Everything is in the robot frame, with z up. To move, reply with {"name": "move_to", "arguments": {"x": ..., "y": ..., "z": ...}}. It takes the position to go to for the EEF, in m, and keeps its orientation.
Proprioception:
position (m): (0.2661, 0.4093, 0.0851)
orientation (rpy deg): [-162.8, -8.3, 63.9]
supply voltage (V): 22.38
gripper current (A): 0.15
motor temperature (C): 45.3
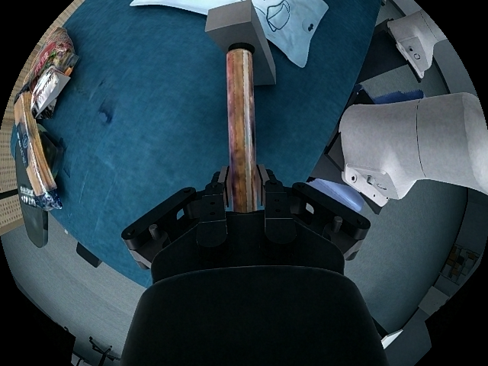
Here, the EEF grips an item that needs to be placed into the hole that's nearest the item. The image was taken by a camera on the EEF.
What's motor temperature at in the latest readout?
45.3 C
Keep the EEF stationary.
{"name": "move_to", "arguments": {"x": 0.2661, "y": 0.4093, "z": 0.0851}}
